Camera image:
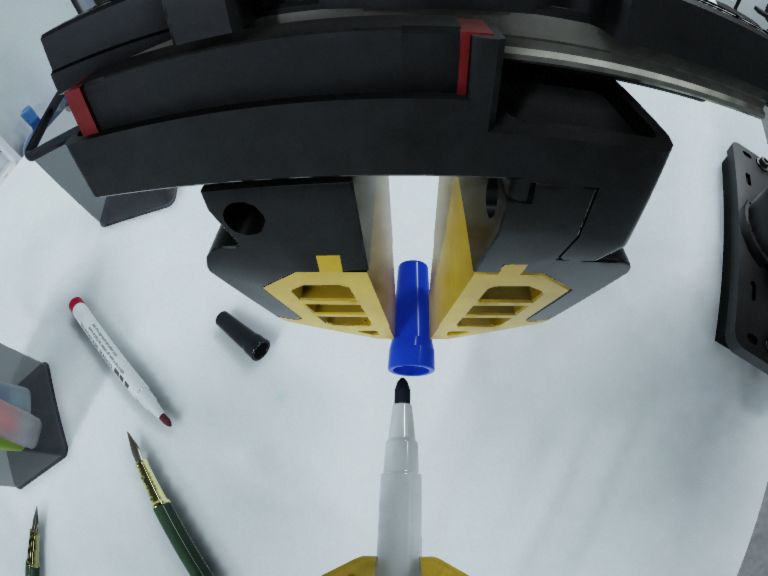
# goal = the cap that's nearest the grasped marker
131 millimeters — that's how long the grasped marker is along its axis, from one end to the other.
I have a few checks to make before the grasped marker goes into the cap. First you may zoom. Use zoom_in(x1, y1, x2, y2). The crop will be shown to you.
zoom_in(330, 340, 470, 480)
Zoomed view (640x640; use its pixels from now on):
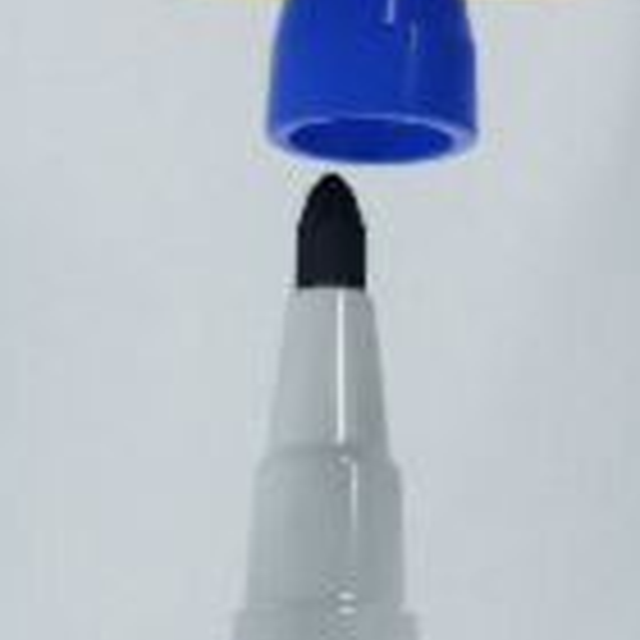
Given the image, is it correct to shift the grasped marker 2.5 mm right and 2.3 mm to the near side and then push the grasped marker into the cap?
Not yet. Tilt the grasped marker's rear end 9° to the far side, pivoting on its leading end. Then make that move, and guide it straight in.
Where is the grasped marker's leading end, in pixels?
(331, 174)
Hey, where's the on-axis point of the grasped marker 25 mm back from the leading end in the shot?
(326, 551)
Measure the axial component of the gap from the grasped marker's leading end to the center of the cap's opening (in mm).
1.7 mm
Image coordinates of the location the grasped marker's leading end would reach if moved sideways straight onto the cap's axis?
(370, 167)
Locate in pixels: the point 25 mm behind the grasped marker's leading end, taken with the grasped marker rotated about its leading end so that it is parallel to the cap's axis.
(317, 557)
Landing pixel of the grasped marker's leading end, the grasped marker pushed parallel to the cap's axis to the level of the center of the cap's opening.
(332, 149)
